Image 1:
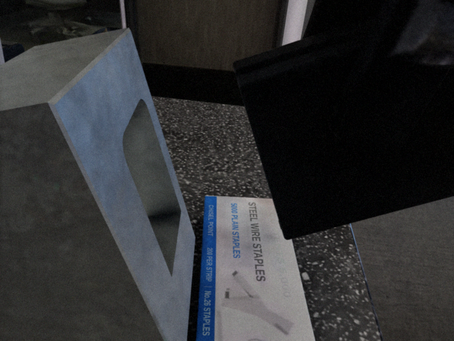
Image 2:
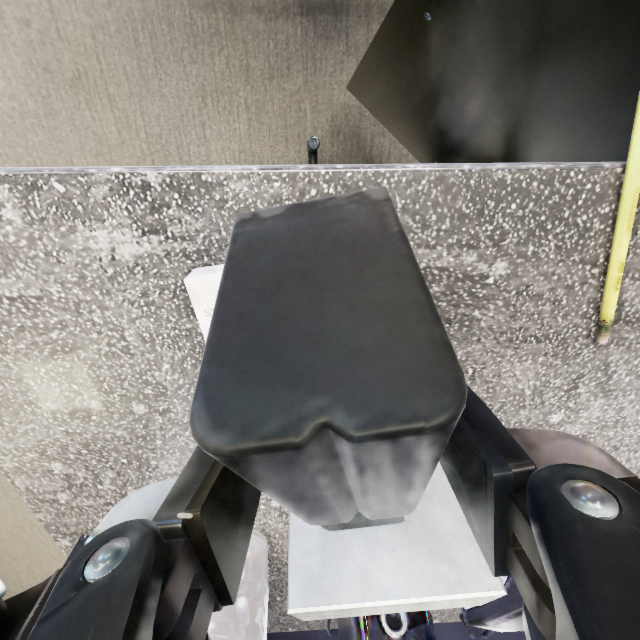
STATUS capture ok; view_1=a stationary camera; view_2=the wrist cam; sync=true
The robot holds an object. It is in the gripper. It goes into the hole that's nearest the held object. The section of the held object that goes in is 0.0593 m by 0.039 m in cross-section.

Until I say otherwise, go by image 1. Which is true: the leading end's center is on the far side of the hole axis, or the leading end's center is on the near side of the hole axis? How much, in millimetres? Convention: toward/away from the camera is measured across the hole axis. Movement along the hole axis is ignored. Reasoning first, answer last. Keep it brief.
Image 1: leading end at [256, 149], hole at [157, 185]
Image 2: leading end at [348, 424], hole at [354, 452]
Let g be the gap along the axis, d the offset away from image 1's camera, and s the offset downward in image 1
s ≈ -7.3 mm
In image 1 it looks 37.5 mm out along the axis: 0.96 g + 0.28 d + 0.01 s = 37.5
In image 2 it looks -1.4 mm across the axis (right is positive): -0.87 d + 0.48 s = -1.4
Solving: g = 39.8 mm, d = -2.4 mm
So: 2.4 mm to the near side
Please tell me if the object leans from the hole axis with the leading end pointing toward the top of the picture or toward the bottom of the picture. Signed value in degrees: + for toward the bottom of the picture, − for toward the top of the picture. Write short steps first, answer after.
Leading end at [256, 149]
50 mm back along its center line: [392, 108]
If it were straight, that would be at [394, 126]
The difference has a component of 18.3 px toward the top of the picture
At about 2.82 px/mm, that's 18.3 / 2.82 = 6.5 mm
Its back end leans asin(6.5 / 50) = 7° that way, so its leading end points toward the bottom of the picture
So: 7
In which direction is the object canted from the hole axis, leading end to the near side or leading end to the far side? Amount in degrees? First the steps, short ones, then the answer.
If it were straight, the object would be seen about 91° from end-on
It's seen about 89° from end-on
Its back end leans 91 - 89 = 2° to the near side, so its leading end points to the far side
So: 2° to the far side
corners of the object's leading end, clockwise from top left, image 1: [229, 58], [267, 183], [283, 241], [238, 93]
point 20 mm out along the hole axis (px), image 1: [208, 176]
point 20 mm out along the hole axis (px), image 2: [352, 431]
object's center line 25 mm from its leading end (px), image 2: [341, 393]
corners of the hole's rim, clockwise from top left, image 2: [310, 401], [383, 392], [416, 522], [315, 532]
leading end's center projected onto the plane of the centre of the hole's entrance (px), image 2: [353, 469]
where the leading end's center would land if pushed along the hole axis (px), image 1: [152, 166]
